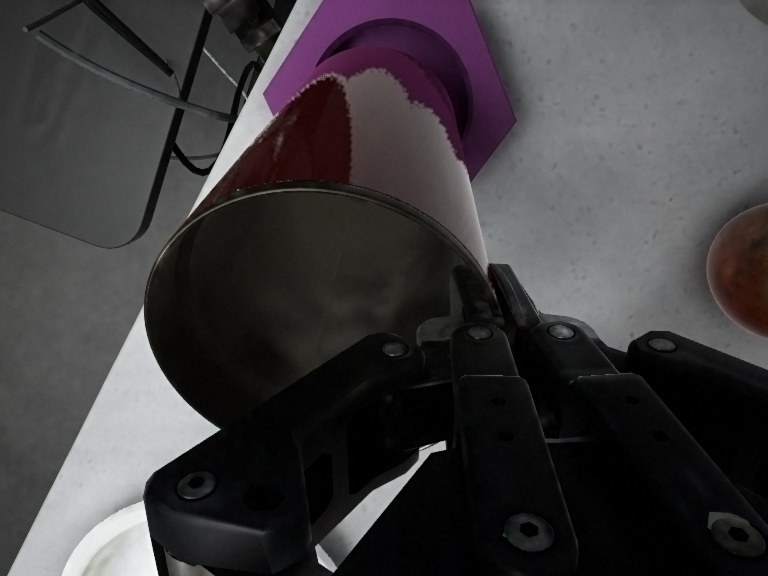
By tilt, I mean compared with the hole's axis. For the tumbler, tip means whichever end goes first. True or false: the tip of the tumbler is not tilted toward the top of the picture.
False
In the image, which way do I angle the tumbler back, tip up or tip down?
Tip down
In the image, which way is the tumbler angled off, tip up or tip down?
Tip up
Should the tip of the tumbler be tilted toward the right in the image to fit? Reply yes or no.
no
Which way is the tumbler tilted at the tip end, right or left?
Right
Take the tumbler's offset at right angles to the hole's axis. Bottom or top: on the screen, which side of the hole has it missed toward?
bottom
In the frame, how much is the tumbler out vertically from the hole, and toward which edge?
9.2 mm, toward the bottom edge
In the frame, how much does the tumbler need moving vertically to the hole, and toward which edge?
9.2 mm, toward the top edge
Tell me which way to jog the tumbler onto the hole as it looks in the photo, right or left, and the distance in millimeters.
Right, 6.7 millimeters
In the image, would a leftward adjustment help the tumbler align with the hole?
No
